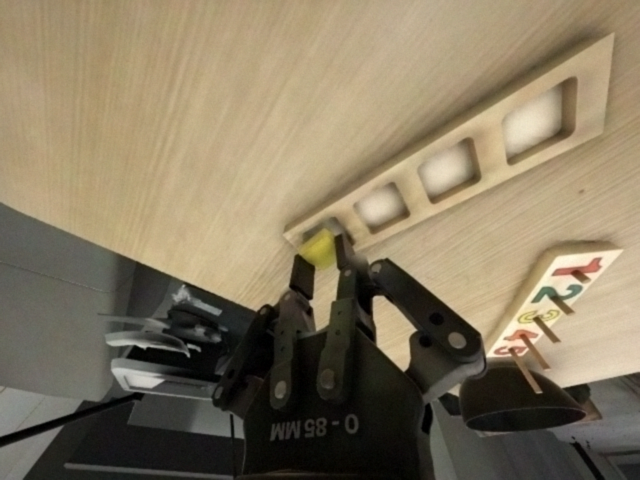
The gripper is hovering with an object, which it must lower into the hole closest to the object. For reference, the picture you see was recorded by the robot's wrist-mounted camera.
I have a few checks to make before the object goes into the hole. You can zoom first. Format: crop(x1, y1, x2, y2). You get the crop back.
crop(260, 180, 370, 290)
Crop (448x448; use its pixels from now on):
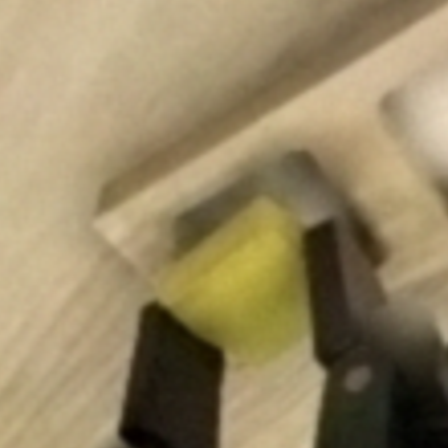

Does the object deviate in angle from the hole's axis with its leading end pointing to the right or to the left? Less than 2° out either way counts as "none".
left

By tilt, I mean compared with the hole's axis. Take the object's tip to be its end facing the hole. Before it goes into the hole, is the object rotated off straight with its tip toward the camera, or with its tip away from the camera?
It's rotated with its tip toward the camera.

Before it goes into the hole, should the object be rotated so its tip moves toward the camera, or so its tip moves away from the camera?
It should be rotated so its tip moves away from the camera.

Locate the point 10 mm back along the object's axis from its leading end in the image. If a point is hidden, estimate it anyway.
[261, 304]

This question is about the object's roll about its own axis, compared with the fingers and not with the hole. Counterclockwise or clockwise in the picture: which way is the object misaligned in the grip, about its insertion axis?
counterclockwise

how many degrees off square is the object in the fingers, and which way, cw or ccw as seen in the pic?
13.8° ccw

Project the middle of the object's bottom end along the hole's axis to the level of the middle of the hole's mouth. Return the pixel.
[258, 252]

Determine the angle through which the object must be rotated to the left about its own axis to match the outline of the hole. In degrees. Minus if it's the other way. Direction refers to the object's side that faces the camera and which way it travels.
-10.7

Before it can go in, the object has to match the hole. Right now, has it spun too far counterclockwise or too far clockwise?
counterclockwise

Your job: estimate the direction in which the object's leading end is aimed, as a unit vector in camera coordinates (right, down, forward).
[-0.05, -0.71, 0.71]

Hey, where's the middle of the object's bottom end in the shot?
[258, 268]

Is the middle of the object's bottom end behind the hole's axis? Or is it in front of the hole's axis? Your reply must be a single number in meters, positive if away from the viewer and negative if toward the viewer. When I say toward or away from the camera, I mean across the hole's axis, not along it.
0.002

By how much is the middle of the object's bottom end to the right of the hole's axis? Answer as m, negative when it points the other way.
-0.004

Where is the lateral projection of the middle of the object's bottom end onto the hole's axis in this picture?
[278, 260]
